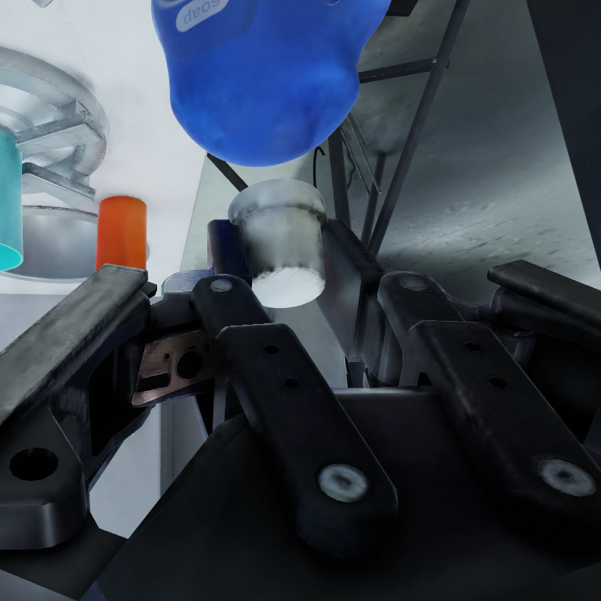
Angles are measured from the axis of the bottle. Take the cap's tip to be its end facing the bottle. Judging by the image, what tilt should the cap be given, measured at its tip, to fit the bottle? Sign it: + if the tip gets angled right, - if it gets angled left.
3°

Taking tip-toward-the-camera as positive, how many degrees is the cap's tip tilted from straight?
-13 degrees

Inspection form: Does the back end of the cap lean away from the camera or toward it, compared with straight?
The back end leans 13° toward the camera.

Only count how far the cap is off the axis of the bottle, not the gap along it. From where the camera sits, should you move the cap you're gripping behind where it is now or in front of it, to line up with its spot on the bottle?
Behind
